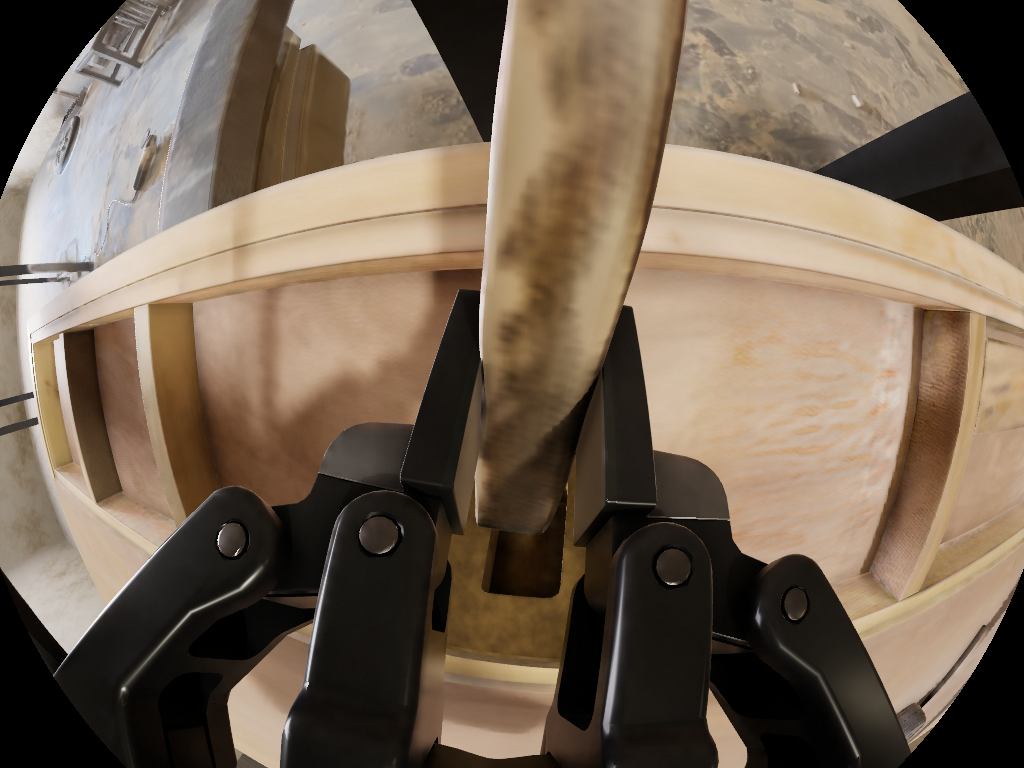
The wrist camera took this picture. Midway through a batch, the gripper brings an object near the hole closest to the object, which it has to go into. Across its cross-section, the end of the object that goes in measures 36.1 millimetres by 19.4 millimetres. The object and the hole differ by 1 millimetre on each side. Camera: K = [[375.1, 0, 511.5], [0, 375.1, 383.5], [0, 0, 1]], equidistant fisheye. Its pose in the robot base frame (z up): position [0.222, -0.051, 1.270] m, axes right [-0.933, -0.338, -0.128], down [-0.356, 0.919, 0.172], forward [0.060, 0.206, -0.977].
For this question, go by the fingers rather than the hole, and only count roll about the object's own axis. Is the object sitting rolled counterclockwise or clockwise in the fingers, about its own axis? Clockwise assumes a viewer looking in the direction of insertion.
clockwise
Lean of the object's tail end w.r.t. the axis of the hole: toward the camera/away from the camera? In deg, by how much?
2 degrees toward
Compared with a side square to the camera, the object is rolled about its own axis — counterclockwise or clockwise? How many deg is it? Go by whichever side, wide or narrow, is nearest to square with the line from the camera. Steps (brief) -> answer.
Across its leading end, its midline runs from (485, 469) to (554, 480)
Square to the camera, that would run from (485, 468) to (554, 481)
So it's rolled about 2° counterclockwise
Final answer: 2 degrees counterclockwise
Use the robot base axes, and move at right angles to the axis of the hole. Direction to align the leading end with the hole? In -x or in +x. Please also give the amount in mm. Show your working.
Move right ≈ 0.4 mm, along [-0.89, -0.43, -0.15]
Move away from the camera ≈ -12.3 mm, along [0.34, -0.42, -0.84]
x: 0.4 × -0.89 + -12.3 × 0.34 = -4.5 mm
Final answer: 4.5 mm -x
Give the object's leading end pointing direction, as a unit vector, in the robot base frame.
[-0.14, 0.84, -0.52]
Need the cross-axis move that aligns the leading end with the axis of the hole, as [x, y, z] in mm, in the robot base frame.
[-4.5, 5.0, 10.3]
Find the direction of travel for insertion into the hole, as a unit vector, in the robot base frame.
[-0.30, 0.80, -0.52]
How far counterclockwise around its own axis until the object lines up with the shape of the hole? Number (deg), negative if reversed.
0
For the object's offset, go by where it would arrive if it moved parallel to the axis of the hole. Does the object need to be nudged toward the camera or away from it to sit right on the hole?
Toward it
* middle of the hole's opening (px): (527, 533)
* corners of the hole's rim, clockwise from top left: (500, 477), (568, 481), (560, 599), (479, 591)
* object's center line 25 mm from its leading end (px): (531, 414)
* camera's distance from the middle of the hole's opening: 11.0 cm
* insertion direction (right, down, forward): [0.08, 0.75, 0.65]
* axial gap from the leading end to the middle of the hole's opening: 12.4 mm
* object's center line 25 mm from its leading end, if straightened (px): (513, 412)
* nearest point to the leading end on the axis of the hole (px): (525, 513)
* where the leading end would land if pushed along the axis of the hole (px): (522, 498)
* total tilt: 10 degrees
